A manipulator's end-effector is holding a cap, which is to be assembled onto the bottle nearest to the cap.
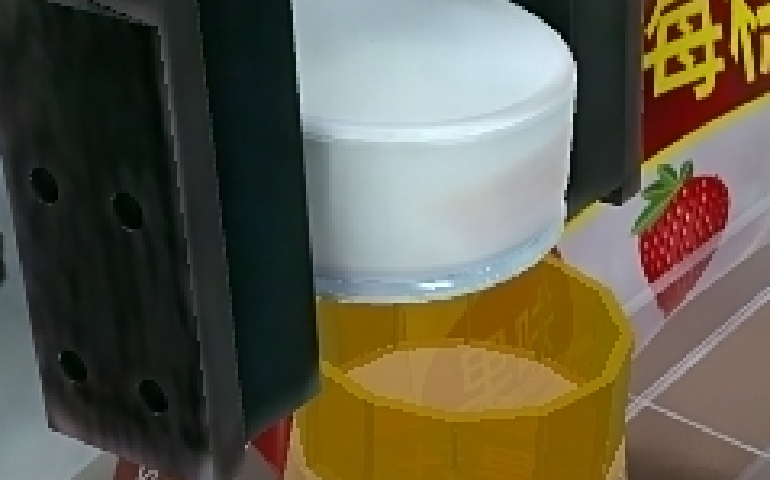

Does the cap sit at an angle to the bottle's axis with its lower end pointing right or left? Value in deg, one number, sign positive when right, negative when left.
-1

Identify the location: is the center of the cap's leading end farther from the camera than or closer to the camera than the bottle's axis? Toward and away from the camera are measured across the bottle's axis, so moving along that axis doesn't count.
Farther

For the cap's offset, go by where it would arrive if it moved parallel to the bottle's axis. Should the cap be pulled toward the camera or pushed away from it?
pulled

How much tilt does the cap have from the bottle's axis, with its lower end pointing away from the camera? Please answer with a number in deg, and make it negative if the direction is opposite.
0

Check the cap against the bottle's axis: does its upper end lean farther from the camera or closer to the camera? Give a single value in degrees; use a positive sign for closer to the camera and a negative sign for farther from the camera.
0
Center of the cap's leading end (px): (369, 202)
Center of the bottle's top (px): (464, 323)
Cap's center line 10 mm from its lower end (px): (372, 110)
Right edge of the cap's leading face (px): (564, 214)
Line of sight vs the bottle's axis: 58°
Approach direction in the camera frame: [-0.07, 0.83, 0.56]
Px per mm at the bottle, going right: 10.3
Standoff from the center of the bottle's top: 7 mm
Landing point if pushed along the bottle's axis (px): (368, 267)
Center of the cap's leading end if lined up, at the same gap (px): (468, 256)
